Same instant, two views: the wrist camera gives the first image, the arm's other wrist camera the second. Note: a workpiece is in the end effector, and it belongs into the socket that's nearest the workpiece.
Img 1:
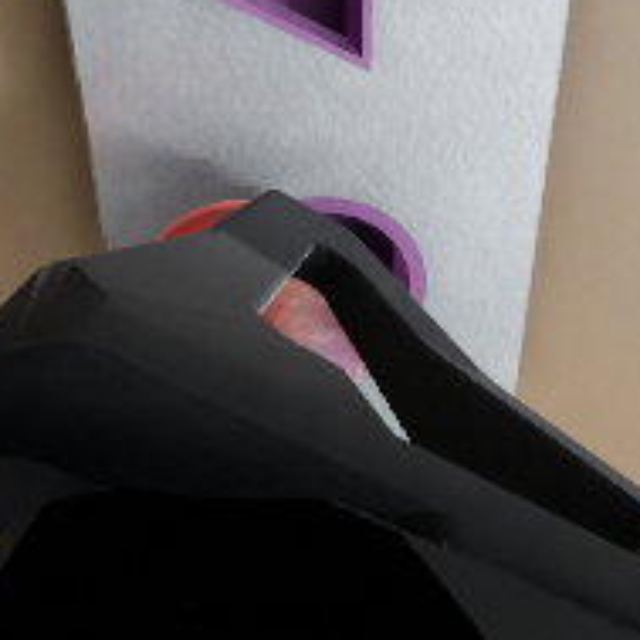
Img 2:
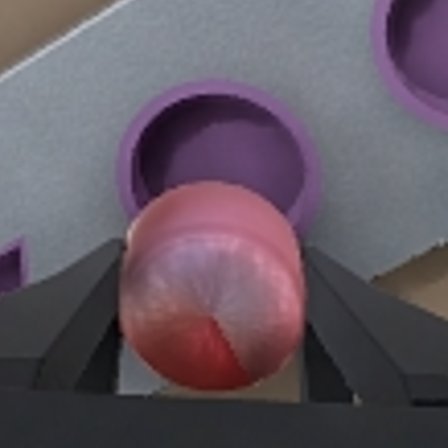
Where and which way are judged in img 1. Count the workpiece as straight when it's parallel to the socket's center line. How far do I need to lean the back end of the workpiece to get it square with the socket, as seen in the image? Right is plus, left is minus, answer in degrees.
5°
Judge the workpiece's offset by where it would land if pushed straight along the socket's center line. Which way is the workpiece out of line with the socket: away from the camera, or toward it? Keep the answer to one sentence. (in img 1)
It is out of line toward the camera.
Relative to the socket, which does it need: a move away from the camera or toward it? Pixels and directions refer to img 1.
away
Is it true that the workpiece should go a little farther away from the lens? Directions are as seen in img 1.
Yes
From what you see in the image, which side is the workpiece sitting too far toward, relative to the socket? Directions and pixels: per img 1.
The left
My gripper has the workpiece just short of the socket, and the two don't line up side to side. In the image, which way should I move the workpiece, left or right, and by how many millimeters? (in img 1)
Right, 10 mm
